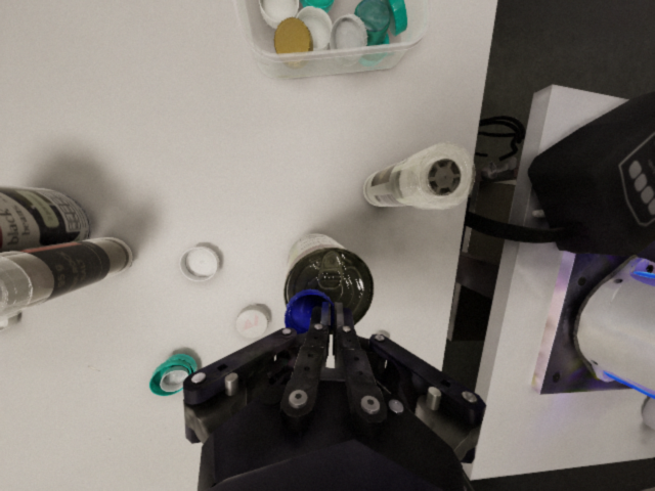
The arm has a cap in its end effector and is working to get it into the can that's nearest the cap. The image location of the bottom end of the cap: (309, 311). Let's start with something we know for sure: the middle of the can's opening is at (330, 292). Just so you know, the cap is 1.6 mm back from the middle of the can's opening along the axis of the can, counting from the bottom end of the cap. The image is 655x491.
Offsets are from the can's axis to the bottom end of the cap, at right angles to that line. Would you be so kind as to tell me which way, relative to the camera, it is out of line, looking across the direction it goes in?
Away from the camera
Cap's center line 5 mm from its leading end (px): (310, 314)
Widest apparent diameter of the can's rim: 90 px
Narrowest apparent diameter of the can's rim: 83 px
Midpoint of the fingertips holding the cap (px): (331, 313)
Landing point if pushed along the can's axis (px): (309, 310)
